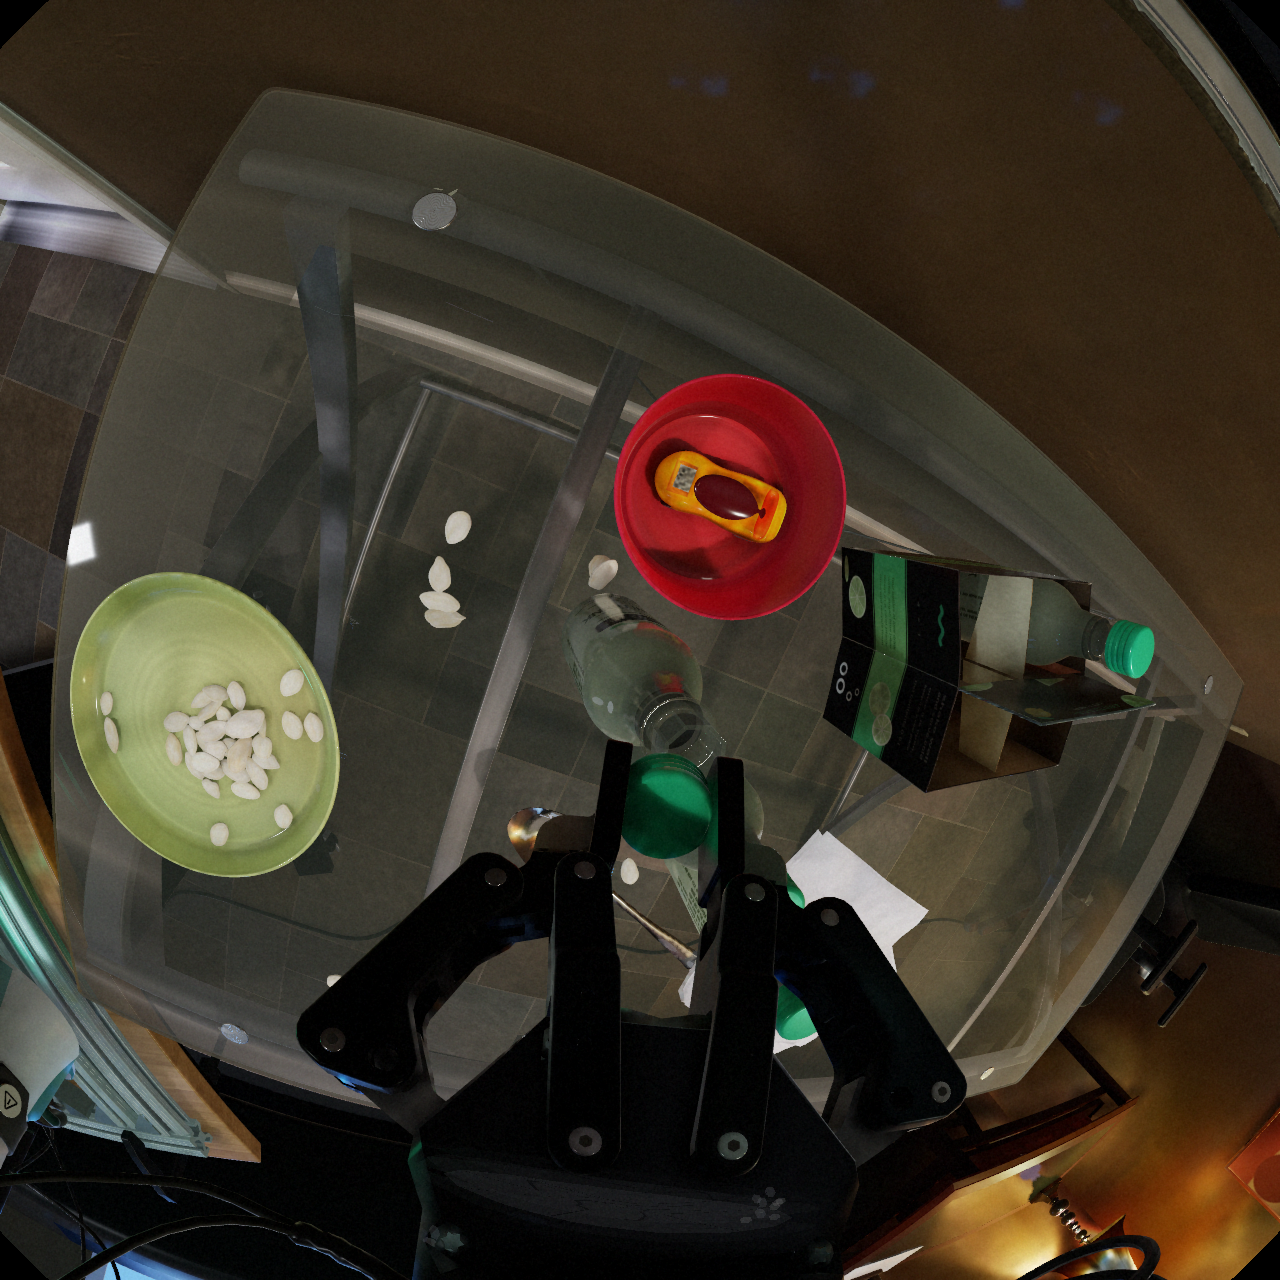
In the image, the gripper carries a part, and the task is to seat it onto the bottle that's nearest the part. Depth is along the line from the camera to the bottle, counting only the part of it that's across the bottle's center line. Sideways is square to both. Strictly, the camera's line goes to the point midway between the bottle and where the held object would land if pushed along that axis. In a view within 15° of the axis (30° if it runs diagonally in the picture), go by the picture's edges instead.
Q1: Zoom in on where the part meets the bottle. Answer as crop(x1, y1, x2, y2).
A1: crop(550, 710, 760, 920)
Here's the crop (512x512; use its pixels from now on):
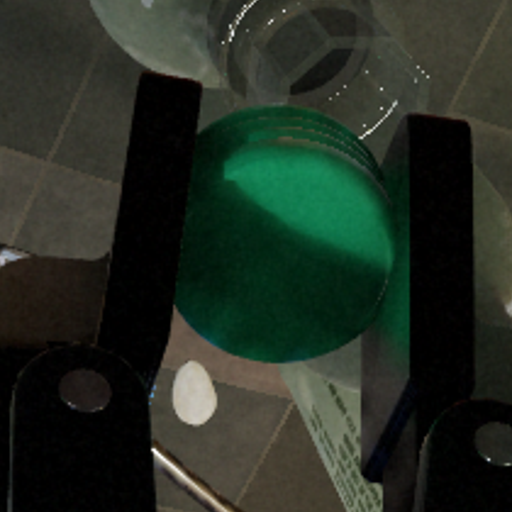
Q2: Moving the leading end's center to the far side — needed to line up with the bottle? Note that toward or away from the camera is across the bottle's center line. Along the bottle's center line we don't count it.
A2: No
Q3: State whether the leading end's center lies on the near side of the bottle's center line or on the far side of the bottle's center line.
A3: Far side
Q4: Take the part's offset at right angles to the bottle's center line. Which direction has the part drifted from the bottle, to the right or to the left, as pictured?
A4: It has drifted to the left.
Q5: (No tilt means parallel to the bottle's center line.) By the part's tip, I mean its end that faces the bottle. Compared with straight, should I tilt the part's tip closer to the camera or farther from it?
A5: Closer to the camera.
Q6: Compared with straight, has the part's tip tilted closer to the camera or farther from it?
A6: Farther from the camera.
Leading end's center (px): (274, 204)
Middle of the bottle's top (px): (352, 111)
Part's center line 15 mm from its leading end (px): (282, 257)
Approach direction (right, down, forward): [-0.22, -0.23, 0.95]
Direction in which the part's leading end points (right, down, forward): [-0.02, -0.13, 0.99]
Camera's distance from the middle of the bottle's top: 17.8 cm
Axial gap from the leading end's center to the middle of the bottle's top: 6 mm
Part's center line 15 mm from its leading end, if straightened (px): (309, 267)
